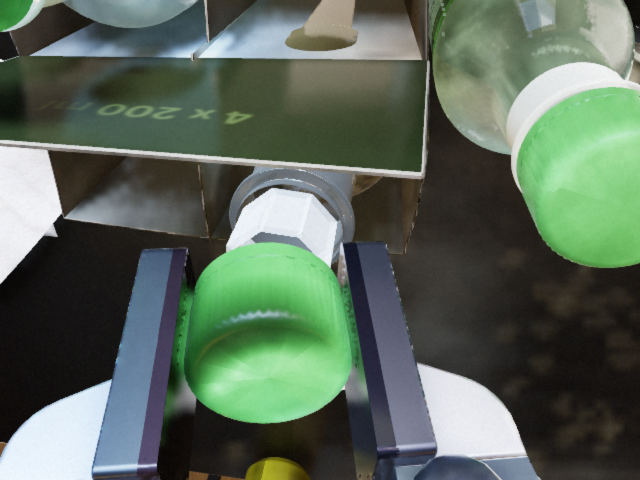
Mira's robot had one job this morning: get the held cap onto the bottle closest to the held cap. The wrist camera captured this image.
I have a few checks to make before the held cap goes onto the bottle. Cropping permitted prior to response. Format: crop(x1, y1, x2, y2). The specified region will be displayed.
crop(150, 200, 380, 430)
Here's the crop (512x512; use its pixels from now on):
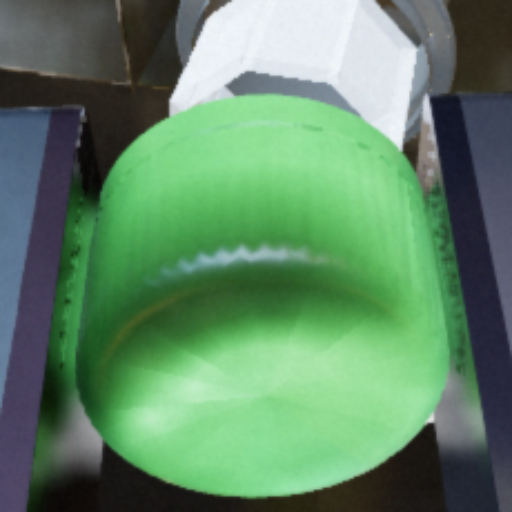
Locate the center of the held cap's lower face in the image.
(263, 223)
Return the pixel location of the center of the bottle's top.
(282, 157)
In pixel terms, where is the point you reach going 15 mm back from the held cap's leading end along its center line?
(265, 372)
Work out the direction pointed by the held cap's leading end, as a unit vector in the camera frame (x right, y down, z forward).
[-0.09, -0.58, 0.81]
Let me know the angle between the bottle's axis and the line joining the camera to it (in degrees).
40.9°
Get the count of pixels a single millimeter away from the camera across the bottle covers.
9.1
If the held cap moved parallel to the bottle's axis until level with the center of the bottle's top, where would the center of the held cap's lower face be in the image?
(279, 171)
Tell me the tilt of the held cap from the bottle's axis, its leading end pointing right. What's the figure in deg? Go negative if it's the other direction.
-12.2
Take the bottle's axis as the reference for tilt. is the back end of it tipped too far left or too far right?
right
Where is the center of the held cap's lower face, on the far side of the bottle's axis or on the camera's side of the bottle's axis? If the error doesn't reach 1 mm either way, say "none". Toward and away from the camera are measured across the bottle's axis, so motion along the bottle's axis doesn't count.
Far side
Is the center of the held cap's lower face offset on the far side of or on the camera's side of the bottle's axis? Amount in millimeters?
Far side, 2 mm
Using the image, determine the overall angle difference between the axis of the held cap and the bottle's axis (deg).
12.6°
